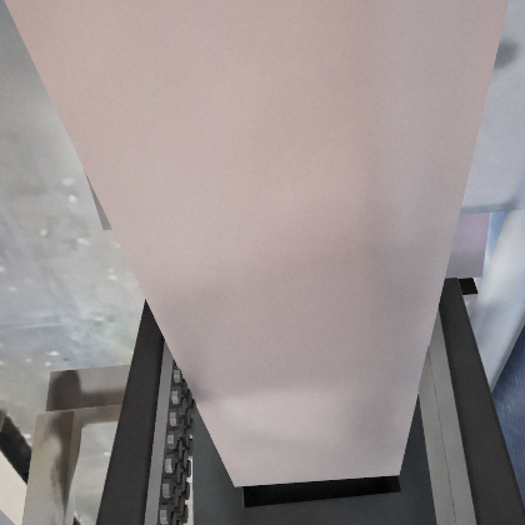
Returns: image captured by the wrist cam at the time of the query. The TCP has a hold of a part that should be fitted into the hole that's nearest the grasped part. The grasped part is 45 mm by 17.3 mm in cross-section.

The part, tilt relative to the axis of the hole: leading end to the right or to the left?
right

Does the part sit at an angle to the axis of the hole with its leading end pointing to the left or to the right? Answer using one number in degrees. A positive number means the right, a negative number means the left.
4

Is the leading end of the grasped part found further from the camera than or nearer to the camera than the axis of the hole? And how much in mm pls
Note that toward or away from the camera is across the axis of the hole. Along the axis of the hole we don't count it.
0.5 mm nearer

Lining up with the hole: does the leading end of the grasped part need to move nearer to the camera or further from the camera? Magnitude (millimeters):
0.5 mm further

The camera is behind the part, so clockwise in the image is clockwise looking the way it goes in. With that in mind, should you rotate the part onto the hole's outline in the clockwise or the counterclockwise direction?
Rotate it in the counterclockwise direction.

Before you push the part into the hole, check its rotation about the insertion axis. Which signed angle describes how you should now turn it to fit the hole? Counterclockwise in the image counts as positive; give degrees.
+3°

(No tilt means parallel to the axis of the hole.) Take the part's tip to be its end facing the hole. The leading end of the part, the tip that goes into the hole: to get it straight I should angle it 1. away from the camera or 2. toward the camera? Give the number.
2

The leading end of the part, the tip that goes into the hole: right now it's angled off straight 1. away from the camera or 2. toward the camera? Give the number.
1

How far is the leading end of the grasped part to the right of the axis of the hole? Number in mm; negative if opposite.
-1.8

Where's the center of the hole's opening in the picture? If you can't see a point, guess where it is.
(318,468)

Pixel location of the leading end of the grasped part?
(314,449)

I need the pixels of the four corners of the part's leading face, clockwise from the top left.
(234,424), (390,413), (399,475), (234,486)

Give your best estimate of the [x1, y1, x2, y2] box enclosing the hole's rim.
[239, 432, 401, 507]

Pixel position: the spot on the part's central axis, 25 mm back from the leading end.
(310,417)

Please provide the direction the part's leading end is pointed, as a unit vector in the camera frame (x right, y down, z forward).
[0.07, 0.58, 0.81]

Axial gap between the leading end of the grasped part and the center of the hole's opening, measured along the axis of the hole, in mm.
14.8 mm

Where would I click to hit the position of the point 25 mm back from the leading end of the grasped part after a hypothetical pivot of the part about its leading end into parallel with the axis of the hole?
(318,409)

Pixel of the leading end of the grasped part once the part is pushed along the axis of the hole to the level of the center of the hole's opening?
(312,469)
